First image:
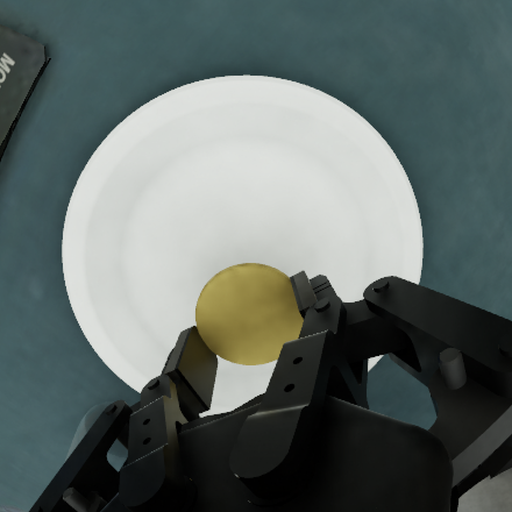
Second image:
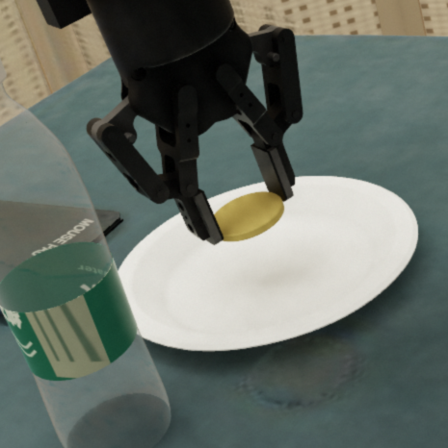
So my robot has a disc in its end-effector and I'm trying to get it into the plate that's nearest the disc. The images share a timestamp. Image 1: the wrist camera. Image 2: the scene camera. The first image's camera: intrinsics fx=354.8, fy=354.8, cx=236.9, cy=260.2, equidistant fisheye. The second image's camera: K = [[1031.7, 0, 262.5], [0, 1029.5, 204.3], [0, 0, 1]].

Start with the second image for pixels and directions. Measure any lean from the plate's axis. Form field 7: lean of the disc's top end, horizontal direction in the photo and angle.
Left, 6°

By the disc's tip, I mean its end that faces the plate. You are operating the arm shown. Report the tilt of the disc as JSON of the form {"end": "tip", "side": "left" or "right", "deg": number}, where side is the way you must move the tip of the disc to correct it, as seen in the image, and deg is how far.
{"end": "tip", "side": "left", "deg": 6}

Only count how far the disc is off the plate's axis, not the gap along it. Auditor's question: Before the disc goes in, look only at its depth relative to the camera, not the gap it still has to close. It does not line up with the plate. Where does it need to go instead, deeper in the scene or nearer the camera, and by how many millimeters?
Deeper in the scene, 8 mm

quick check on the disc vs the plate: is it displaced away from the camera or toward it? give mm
toward the camera, 8 mm

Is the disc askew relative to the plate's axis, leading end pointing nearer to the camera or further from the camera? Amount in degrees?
0°

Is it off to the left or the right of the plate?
left

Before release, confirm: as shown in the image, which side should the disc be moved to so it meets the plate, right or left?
Right
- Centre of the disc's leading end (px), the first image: (250, 314)
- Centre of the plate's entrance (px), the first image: (250, 276)
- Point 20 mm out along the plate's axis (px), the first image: (253, 290)
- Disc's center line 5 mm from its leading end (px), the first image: (250, 318)
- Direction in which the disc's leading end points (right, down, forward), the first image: [0.05, -0.30, 0.95]
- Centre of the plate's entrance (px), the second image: (261, 250)
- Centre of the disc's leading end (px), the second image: (248, 220)
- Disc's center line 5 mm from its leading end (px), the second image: (245, 213)
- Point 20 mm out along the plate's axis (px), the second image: (254, 224)
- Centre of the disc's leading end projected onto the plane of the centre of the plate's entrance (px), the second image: (259, 257)
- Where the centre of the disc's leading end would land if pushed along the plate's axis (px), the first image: (246, 291)
